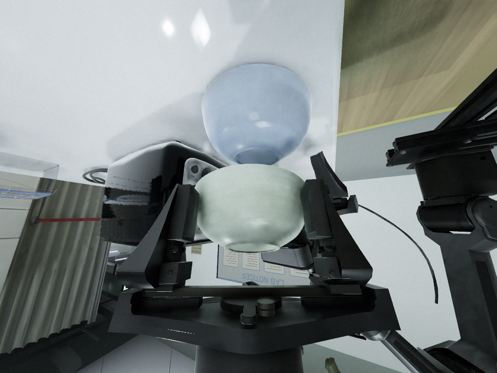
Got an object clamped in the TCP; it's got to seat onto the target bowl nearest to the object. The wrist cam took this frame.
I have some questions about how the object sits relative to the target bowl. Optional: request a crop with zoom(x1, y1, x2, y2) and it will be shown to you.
zoom(150, 100, 320, 270)
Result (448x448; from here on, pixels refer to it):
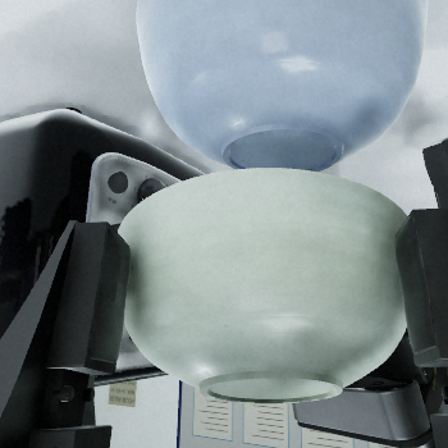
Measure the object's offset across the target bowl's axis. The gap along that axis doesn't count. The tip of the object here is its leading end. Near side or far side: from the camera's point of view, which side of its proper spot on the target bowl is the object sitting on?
Far side
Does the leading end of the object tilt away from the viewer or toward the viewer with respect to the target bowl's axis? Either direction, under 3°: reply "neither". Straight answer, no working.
Away
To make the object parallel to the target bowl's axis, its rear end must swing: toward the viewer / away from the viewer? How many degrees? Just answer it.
Away, 19°
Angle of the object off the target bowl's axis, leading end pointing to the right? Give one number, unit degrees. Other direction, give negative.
-1
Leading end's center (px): (266, 261)
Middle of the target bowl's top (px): (282, 157)
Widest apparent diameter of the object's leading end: 298 px
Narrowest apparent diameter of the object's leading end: 146 px
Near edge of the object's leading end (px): (260, 164)
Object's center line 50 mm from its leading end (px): (268, 374)
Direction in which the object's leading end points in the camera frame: [-0.01, -0.84, 0.54]
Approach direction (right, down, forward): [0.00, -0.97, 0.23]
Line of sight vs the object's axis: 62°
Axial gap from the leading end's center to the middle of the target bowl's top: 44.9 mm
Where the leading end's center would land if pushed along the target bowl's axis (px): (265, 169)
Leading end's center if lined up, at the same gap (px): (283, 256)
